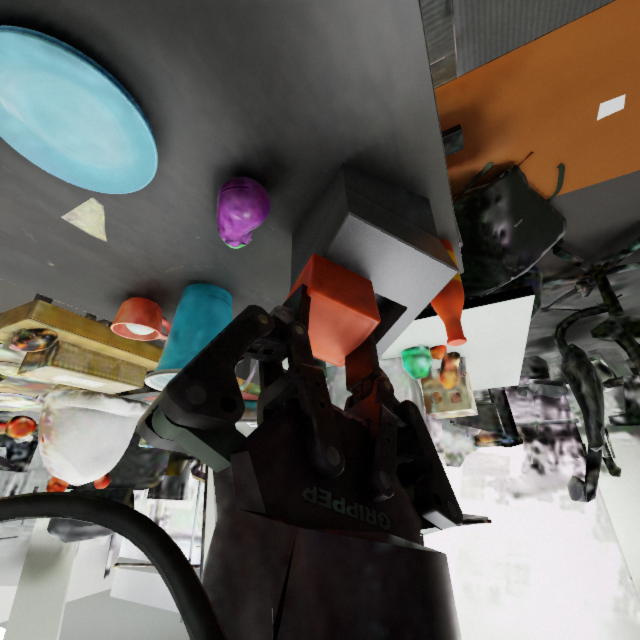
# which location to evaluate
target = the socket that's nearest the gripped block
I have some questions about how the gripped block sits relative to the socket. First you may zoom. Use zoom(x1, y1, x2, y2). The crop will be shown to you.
zoom(170, 120, 490, 440)
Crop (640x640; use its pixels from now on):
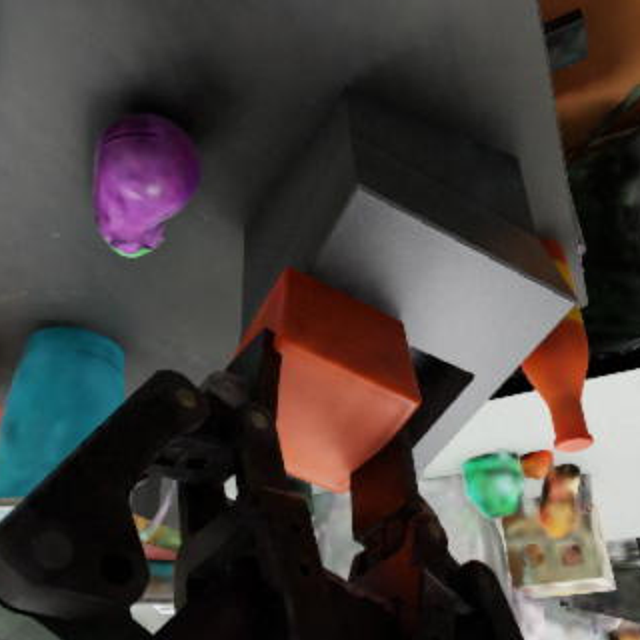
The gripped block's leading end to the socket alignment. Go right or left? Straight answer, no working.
Right
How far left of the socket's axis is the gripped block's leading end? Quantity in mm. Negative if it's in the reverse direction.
26
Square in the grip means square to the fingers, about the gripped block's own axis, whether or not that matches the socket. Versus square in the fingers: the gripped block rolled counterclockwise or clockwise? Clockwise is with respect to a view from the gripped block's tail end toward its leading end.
Counterclockwise
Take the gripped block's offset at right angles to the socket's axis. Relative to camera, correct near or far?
Far
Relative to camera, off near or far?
Near
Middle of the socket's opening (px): (389, 395)
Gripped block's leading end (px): (315, 342)
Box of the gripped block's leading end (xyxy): [229, 262, 405, 409]
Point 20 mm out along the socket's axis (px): (394, 430)
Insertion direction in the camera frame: [0.01, -0.63, 0.77]
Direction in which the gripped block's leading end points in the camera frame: [0.02, -0.63, 0.78]
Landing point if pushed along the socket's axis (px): (315, 341)
